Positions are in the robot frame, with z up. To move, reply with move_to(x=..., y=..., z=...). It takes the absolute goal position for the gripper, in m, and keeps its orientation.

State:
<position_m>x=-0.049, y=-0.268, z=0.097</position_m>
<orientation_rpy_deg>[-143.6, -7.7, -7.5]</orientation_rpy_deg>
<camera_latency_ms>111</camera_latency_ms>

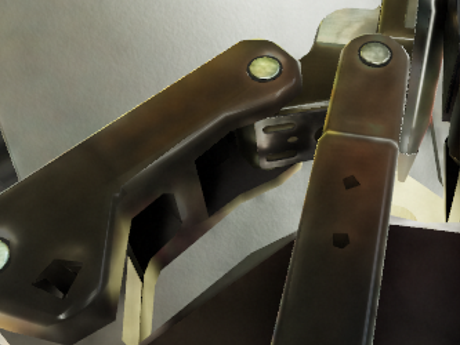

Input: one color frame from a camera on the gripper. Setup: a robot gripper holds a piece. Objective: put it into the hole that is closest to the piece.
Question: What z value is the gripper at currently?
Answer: 0.097
